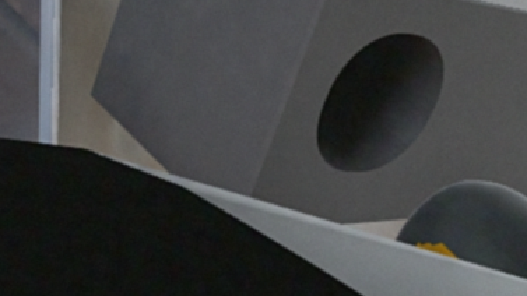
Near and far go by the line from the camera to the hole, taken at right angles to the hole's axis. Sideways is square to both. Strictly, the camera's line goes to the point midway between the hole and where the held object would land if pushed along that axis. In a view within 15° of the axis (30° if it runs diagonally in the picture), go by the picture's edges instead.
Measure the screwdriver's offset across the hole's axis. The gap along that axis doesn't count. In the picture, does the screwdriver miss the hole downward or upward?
It misses downward in the picture.
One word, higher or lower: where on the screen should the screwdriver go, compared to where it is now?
higher
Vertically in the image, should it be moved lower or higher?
Higher
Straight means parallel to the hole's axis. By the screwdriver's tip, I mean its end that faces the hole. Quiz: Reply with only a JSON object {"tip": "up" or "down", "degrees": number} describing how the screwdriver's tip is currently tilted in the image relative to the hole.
{"tip": "up", "degrees": 4}
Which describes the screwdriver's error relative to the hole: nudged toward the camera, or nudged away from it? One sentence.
It's nudged toward the camera.
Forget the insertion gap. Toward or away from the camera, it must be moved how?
Away from the camera
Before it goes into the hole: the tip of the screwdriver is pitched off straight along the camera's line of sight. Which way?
Toward the lens
